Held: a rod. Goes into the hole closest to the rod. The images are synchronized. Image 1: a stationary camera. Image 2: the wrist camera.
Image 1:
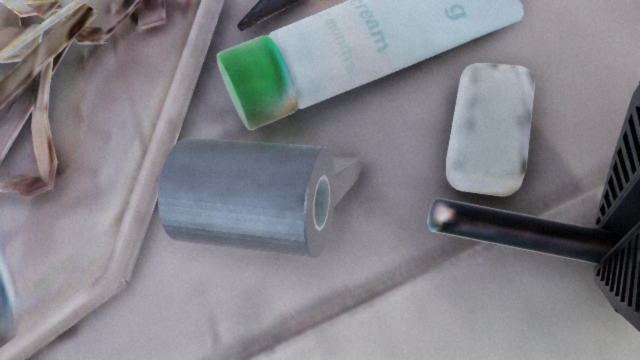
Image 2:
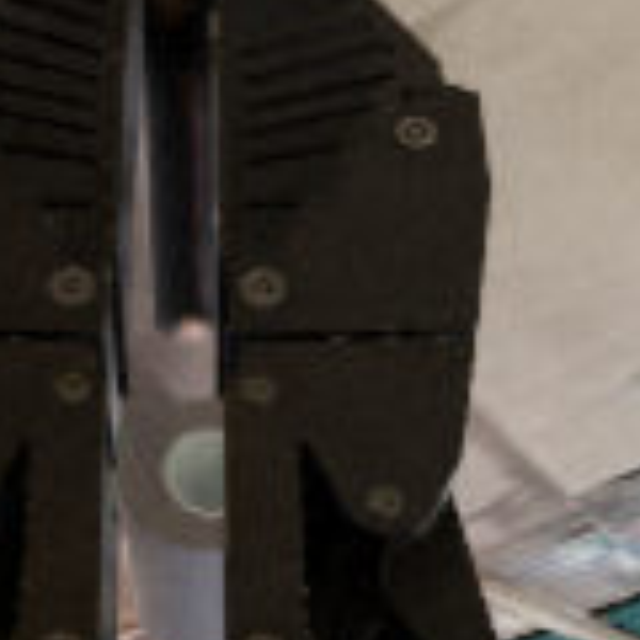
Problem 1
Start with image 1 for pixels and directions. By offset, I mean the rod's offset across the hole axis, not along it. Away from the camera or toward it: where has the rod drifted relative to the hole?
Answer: Away from it
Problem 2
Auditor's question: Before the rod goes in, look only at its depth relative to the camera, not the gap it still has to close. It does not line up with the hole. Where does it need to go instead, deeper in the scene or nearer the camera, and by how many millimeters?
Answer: Nearer the camera, 9 mm
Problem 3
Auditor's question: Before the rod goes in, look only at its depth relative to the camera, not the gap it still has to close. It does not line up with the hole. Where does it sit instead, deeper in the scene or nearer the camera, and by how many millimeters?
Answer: Deeper in the scene, 9 mm
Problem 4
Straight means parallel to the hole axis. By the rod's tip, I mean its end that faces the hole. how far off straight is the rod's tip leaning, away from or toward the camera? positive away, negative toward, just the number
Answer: -10°
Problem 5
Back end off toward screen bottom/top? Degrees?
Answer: Toward screen bottom, 6°
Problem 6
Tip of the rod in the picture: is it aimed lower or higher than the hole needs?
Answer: higher
